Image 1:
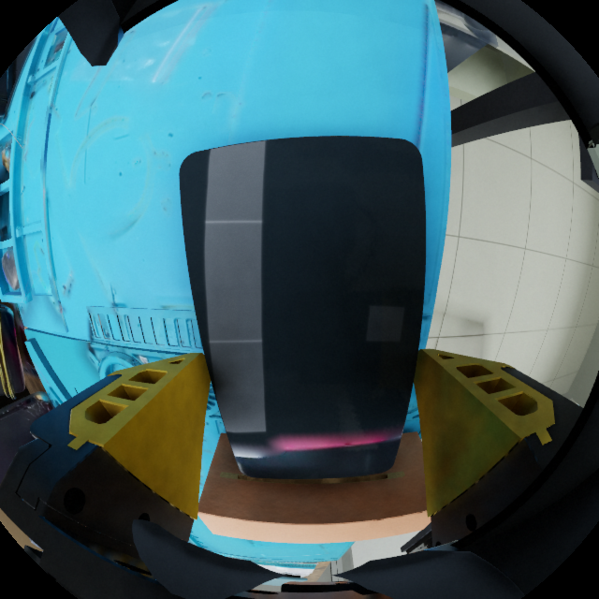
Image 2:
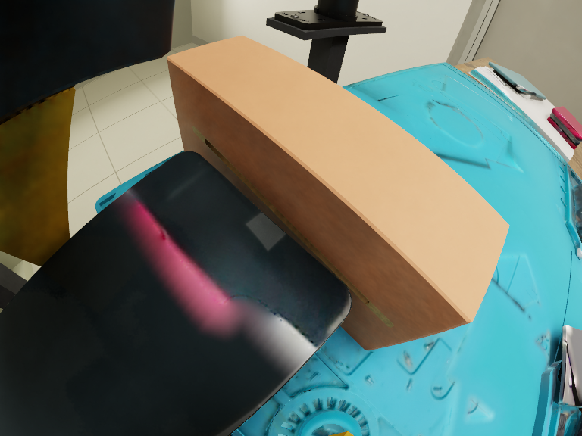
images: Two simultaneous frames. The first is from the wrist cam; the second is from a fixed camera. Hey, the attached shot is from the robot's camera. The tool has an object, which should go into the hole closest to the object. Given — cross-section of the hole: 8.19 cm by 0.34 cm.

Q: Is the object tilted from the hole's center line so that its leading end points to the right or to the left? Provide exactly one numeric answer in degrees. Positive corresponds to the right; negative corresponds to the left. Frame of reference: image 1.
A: 5
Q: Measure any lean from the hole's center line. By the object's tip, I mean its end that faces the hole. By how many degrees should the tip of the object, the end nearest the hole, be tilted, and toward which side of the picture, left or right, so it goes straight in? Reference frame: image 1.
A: 5° to the left
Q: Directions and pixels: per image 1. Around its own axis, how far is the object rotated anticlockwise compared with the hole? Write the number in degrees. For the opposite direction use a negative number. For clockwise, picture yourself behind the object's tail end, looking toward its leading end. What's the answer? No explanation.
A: -1
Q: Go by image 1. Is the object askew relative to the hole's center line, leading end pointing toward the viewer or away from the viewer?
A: toward
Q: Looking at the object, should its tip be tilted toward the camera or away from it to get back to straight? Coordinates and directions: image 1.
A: away
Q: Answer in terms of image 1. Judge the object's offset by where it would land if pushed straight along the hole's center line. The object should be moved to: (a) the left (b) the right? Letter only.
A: a
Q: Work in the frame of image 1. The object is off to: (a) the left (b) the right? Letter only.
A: b
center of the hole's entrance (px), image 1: (313, 481)
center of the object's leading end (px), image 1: (316, 478)
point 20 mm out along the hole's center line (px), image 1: (315, 462)
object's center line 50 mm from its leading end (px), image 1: (313, 411)
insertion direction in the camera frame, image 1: [-0.01, 0.94, 0.35]
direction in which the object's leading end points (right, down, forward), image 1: [0.06, 0.96, 0.28]
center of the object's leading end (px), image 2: (262, 211)
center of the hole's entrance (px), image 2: (273, 208)
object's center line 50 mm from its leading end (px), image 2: (139, 318)
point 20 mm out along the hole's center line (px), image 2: (221, 244)
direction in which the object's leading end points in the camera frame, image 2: [0.68, -0.61, 0.41]
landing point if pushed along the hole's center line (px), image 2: (269, 206)
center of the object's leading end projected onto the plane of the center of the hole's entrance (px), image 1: (316, 480)
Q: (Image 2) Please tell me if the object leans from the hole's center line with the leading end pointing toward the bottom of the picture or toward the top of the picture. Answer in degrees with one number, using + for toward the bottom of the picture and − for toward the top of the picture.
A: -5
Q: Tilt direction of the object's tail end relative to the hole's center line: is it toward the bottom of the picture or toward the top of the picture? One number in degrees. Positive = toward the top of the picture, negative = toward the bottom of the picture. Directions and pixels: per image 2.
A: -5
